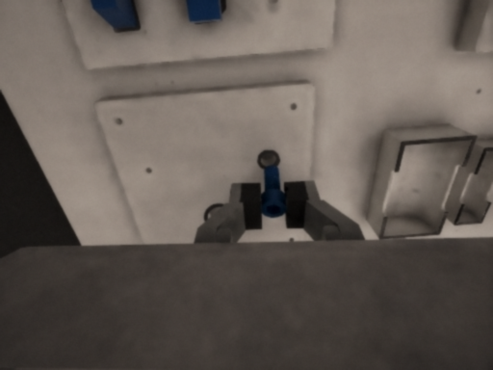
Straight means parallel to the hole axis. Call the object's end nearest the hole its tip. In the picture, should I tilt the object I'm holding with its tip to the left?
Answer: Yes
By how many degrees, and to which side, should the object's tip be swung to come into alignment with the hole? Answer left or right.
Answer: 7 degrees, left
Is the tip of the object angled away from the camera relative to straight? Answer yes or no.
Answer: no
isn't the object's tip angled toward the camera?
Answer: yes
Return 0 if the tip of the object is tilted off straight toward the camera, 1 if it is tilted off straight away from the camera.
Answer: 0
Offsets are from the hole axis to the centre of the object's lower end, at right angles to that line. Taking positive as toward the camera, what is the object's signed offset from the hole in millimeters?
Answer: -3.7 mm
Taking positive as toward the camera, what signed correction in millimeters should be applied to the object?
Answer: +3.7 mm
